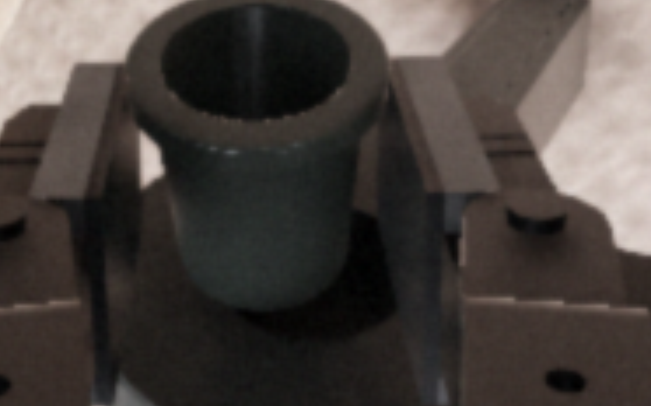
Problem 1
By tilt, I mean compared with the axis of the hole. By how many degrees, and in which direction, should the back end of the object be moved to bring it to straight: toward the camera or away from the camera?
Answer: 2°, away from the camera
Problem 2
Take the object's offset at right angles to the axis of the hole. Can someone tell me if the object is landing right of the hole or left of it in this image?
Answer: It's landing left of it.
